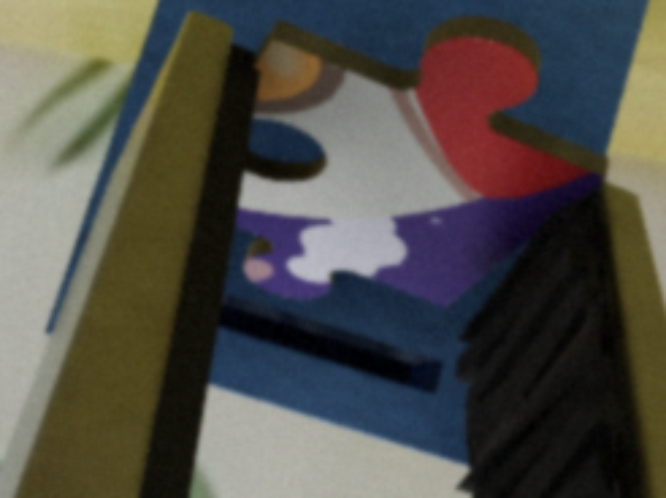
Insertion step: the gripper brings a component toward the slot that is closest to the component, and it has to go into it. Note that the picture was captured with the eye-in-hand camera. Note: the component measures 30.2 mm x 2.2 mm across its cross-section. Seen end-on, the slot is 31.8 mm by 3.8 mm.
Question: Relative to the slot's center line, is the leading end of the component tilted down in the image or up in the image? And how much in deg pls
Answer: 18° down

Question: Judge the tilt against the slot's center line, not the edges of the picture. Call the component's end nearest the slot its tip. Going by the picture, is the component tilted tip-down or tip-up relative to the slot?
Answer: tip-down

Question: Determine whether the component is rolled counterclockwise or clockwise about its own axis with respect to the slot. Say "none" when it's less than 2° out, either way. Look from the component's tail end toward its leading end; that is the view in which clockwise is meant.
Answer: none

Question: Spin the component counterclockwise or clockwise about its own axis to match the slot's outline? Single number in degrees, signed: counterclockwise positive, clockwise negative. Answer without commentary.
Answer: 0

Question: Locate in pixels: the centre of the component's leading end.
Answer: [274, 284]

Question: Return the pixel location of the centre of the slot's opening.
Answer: [305, 336]

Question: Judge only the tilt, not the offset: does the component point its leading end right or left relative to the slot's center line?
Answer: left

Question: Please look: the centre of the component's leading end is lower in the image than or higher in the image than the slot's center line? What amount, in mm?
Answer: 5.0 mm higher

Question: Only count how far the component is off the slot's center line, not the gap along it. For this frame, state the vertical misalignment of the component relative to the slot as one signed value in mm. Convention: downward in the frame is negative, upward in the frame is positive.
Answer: +5.0 mm

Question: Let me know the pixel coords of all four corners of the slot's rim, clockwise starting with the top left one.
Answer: [177, 277], [444, 362], [434, 394], [166, 309]

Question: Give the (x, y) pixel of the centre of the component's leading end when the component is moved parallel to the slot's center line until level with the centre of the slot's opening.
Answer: [268, 291]

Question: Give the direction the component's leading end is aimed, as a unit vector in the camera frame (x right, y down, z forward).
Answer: [-0.36, 0.44, 0.82]

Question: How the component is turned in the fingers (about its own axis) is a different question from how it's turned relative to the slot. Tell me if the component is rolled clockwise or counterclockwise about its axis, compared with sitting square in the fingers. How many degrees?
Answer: 0°

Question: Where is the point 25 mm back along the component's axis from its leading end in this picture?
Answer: [369, 182]

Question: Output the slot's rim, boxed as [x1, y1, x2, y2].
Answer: [166, 277, 444, 394]

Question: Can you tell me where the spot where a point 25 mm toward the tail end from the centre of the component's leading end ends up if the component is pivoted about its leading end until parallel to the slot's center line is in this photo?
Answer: [288, 265]
